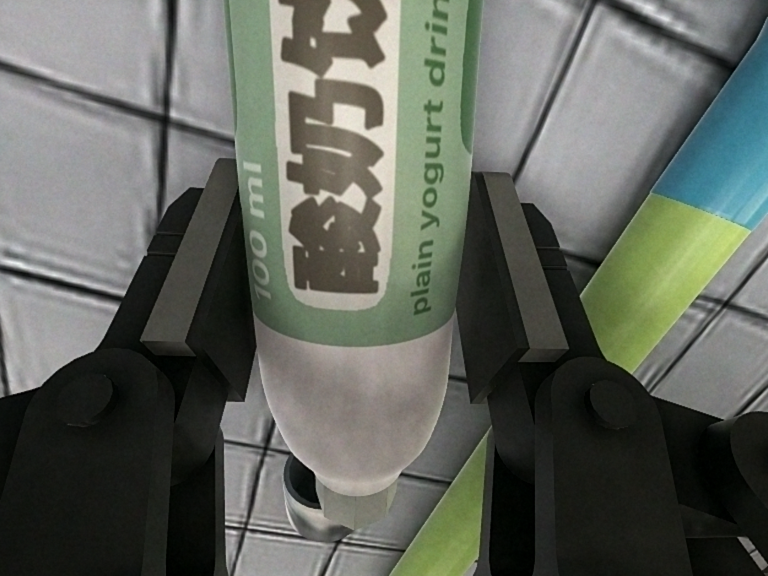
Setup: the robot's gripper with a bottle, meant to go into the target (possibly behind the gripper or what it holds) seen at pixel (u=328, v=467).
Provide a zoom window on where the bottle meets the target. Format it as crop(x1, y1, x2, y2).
crop(140, 166, 550, 576)
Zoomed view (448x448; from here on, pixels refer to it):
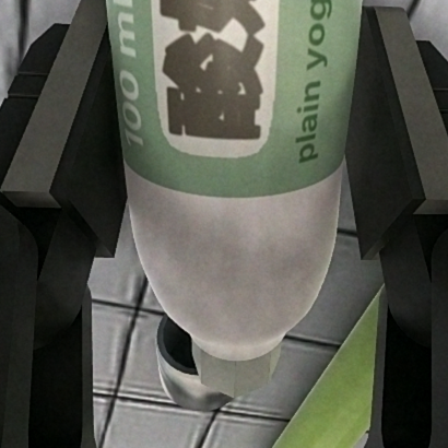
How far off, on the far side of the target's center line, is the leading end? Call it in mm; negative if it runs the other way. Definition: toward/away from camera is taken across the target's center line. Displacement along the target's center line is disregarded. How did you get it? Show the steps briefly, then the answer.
Leading end at (236, 354), target at (205, 329)
Gap along the axis ≈ 5.9 mm
Pushed straight in, it lands at (236, 370)
Its miss has a component of 44.2 px toward the camera
Scale that way ≈ 3.74 px/mm
Offset = 44.2 / 3.74 = 11.8 mm
So: -11.8
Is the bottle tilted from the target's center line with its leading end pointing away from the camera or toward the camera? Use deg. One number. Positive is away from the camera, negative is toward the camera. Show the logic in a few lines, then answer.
If it were straight, the bottle would be seen about 34° from end-on
It's seen about 38° from end-on
Its tail end leans 38 - 34 = 4° away from the camera, so its leading end points toward the camera
So: -4
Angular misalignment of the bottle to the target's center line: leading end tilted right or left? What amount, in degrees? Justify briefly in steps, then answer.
Leading end at (236, 354)
50 mm back along its center line: (239, 159)
If it were straight, that would be at (235, 170)
The difference has a component of 5.6 px right
At about 5.65 px/mm, that's 5.6 / 5.65 = 1.0 mm
Its tail end leans asin(1.0 / 50) = 1° that way, so its leading end points left
So: left, 1°
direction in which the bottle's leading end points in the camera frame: [-0.04, 0.92, 0.39]
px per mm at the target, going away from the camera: 3.4
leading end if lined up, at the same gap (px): (204, 313)
